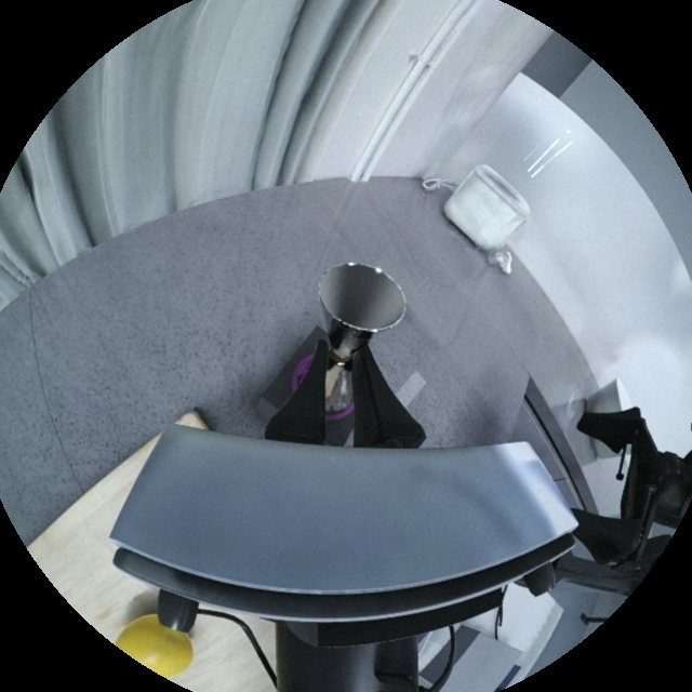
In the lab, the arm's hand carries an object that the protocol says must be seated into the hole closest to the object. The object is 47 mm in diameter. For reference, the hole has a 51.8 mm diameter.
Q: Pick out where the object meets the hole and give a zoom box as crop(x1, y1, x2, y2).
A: crop(240, 250, 480, 490)
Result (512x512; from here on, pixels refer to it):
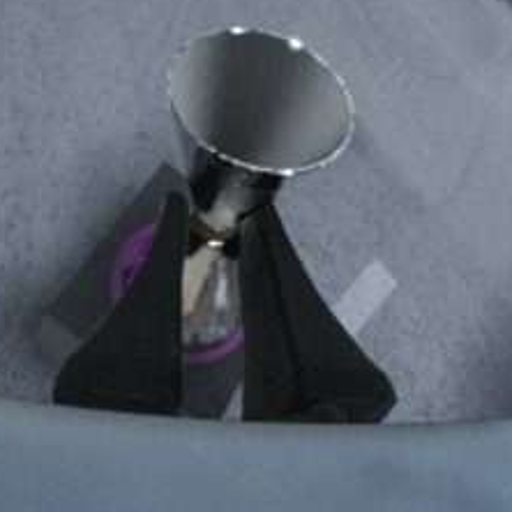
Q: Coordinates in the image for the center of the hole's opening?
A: (186,288)
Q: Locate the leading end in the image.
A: (186,295)
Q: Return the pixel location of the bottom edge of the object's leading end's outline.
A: (185,354)
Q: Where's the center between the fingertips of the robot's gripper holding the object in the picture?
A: (213,215)
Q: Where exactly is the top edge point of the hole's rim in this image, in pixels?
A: (188,230)
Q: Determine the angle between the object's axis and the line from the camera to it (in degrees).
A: 24 degrees
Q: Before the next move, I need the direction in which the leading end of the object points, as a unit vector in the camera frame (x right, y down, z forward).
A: [-0.20, 0.52, 0.83]
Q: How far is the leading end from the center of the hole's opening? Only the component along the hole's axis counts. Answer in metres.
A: 0.007 m
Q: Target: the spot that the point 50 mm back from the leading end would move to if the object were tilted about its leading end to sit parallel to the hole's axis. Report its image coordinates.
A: (238,246)
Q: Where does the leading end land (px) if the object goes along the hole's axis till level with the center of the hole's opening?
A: (180,300)
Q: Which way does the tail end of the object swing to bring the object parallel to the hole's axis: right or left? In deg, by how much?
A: Right, 11 degrees
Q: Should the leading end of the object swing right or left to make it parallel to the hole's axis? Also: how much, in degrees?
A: Left, 11 degrees
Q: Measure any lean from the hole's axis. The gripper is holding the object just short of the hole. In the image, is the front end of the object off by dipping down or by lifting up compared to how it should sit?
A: down
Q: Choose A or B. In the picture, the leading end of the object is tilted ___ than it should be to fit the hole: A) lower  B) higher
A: A
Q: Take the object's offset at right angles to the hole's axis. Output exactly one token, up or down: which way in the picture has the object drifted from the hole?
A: down
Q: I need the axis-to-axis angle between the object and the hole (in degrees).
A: 11 degrees
